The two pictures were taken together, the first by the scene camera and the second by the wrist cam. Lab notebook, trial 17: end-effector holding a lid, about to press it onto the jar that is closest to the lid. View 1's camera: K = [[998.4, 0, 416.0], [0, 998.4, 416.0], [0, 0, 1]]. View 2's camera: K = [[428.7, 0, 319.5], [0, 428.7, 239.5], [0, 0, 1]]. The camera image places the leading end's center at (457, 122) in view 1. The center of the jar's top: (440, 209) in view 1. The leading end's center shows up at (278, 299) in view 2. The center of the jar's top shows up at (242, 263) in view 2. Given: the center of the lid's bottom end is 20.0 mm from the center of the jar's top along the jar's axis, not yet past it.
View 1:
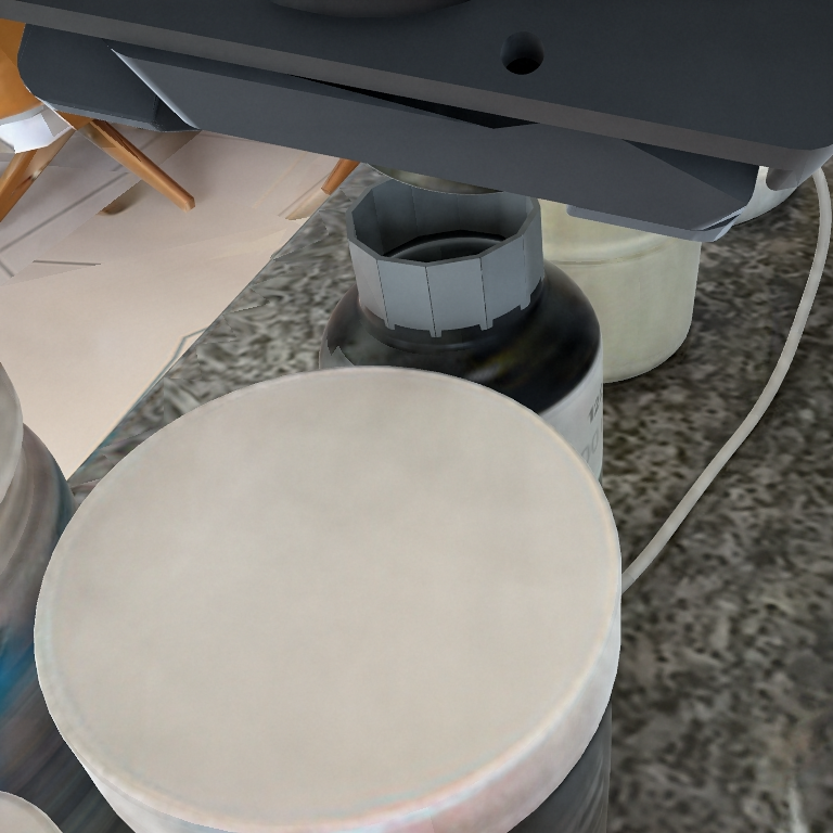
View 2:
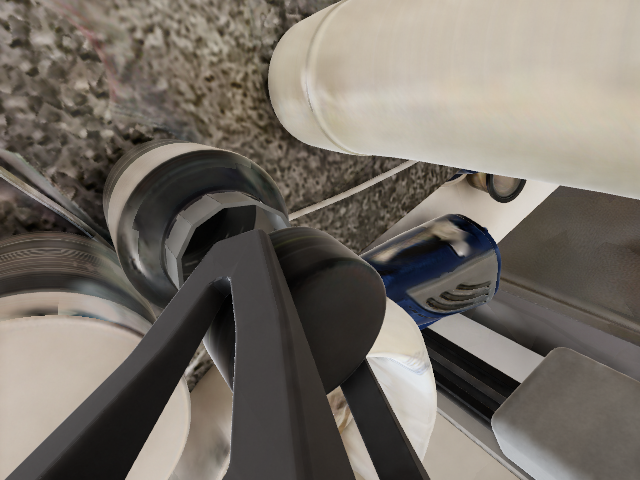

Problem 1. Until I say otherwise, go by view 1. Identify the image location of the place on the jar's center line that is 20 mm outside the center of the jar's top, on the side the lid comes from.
(429, 120)

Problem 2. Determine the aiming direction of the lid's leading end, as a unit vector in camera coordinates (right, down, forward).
[-0.06, 0.64, 0.76]

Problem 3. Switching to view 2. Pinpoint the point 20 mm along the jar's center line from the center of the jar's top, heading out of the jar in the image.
(267, 285)

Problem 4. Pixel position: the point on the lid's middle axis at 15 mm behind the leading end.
(306, 330)

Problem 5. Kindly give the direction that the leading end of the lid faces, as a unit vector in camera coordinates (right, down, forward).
[-0.55, -0.44, 0.71]

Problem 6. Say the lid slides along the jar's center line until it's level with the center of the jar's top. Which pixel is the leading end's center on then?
(252, 276)

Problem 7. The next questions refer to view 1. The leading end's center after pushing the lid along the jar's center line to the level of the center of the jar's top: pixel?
(467, 212)

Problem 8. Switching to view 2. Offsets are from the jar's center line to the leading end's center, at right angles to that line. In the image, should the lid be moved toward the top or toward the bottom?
Top

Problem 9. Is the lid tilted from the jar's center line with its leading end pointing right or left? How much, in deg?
4 degrees left

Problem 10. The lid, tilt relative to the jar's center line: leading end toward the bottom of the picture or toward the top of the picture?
up

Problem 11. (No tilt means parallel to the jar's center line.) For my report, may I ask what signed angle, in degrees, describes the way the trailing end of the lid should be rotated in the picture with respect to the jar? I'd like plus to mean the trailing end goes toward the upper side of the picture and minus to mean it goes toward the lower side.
+12°

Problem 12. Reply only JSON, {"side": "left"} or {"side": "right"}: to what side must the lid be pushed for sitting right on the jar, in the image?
{"side": "left"}

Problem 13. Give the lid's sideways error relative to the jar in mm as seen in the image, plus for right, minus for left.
+3 mm

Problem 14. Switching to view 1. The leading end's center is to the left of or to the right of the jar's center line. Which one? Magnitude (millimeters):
5 mm right

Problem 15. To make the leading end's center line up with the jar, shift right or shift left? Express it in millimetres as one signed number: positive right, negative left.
-5
